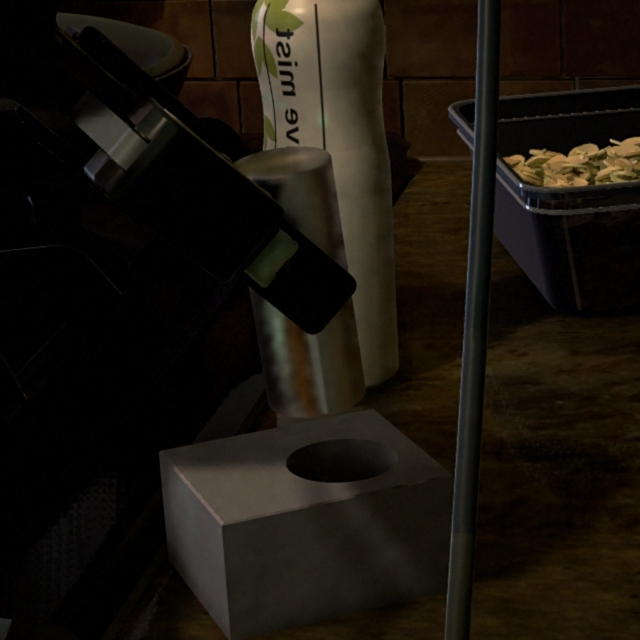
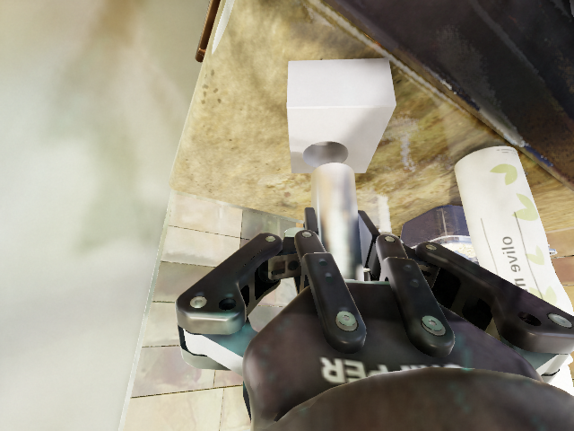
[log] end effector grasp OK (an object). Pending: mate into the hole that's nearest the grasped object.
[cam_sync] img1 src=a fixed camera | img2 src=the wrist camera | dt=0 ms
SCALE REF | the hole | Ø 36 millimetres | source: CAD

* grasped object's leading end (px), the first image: (317, 397)
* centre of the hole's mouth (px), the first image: (341, 460)
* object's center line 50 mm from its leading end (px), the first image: (296, 250)
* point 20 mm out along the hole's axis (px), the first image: (338, 402)
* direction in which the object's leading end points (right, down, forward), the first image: [0.13, 0.92, 0.36]
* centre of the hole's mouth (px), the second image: (325, 155)
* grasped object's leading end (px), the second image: (332, 175)
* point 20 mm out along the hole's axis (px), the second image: (325, 178)
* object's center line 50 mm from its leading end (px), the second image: (334, 239)
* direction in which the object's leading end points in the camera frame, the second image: [0.05, -0.90, 0.44]
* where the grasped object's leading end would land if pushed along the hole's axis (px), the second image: (331, 151)
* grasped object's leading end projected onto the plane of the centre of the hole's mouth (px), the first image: (321, 458)

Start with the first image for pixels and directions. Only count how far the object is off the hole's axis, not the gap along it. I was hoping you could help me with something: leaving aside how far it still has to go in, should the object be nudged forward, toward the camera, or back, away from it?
forward

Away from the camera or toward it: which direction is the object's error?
Away from the camera.

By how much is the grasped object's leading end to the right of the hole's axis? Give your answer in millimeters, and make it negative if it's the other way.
-6.6

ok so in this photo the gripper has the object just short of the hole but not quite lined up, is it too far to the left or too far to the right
too far to the left

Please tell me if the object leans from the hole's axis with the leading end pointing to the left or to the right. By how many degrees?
right, 4°

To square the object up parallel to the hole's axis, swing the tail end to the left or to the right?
right

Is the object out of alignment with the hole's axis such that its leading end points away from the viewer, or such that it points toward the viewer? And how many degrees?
away, 2°

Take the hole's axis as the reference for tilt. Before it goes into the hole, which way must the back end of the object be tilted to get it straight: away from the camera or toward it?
The back end must be tilted 2° away from the camera.
